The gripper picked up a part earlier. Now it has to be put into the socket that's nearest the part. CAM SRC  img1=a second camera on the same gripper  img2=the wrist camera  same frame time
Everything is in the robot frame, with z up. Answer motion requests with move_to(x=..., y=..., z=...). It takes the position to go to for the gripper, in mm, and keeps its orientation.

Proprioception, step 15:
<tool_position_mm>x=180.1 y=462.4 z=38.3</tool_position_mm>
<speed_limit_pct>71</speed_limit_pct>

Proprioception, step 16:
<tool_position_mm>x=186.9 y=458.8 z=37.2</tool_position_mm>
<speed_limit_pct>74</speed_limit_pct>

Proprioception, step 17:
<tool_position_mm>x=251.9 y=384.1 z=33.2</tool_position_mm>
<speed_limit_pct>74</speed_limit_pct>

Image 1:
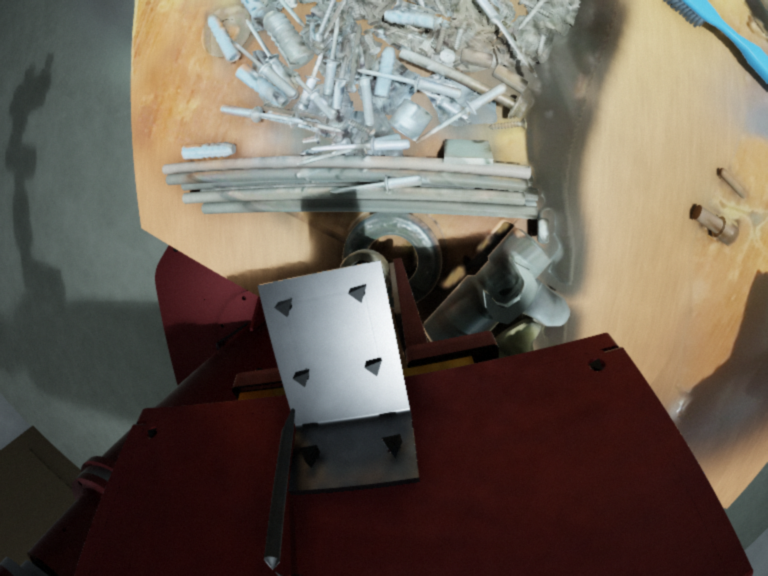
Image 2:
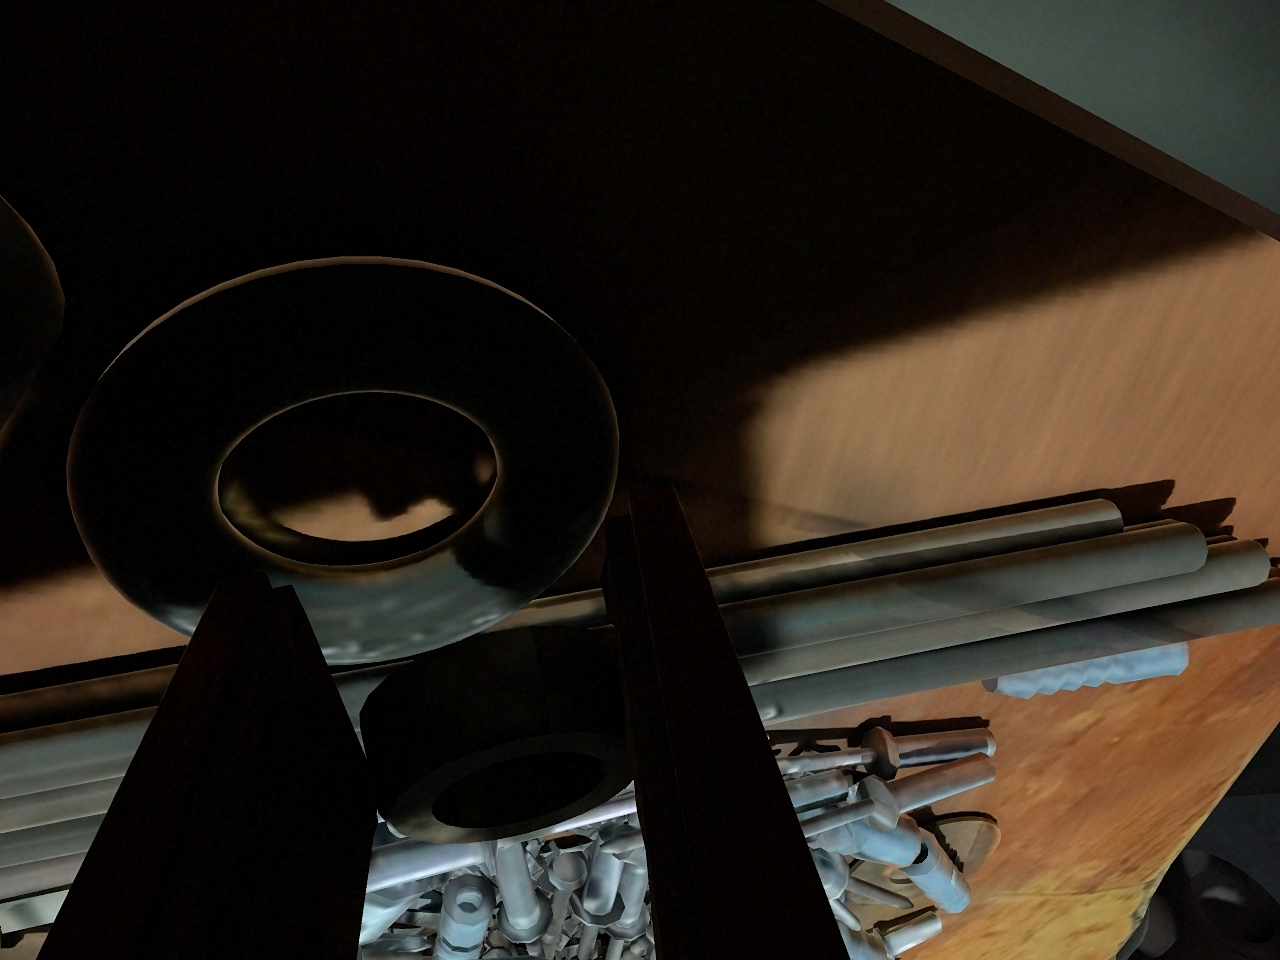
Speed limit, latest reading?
74%
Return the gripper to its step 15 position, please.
move_to(x=180.1, y=462.4, z=38.3)
